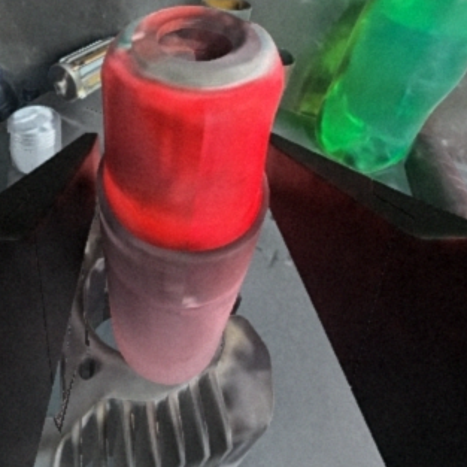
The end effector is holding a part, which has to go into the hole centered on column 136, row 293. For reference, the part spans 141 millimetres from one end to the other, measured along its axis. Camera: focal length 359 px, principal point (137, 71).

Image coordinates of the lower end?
(165, 315)
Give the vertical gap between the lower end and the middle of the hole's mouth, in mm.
5
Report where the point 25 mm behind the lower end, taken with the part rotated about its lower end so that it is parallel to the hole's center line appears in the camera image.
(173, 284)
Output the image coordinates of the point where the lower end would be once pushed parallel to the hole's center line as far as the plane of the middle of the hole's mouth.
(164, 321)
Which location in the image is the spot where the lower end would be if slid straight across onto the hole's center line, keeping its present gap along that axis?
(137, 287)
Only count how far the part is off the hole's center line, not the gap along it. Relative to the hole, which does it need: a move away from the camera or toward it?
away
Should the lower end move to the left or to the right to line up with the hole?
Left
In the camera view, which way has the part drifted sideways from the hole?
To the right
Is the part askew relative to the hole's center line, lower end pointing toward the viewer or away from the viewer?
Away
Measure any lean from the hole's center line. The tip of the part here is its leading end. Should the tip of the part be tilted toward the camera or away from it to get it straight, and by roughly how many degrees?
Toward the camera, 6.2°
